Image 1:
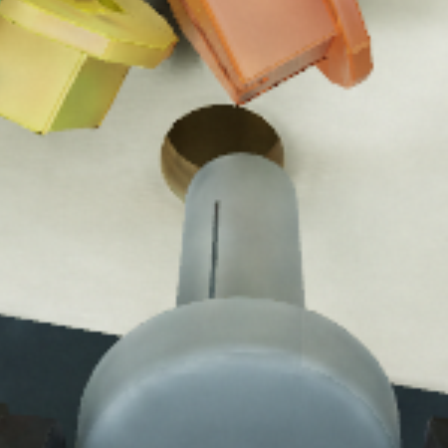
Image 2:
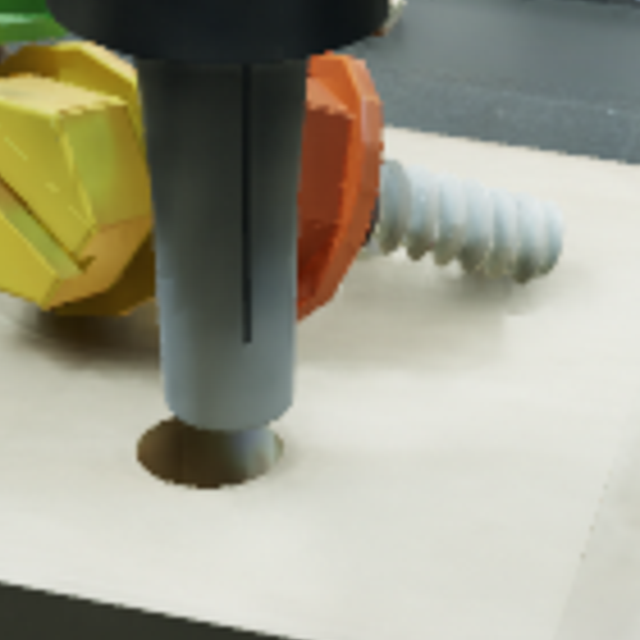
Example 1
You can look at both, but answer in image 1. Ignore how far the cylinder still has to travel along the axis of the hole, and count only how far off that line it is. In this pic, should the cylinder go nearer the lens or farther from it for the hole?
Nearer
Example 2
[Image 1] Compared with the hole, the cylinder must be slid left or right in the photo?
Left
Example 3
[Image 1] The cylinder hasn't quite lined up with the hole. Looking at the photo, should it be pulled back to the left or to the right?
It should be pulled back to the left.
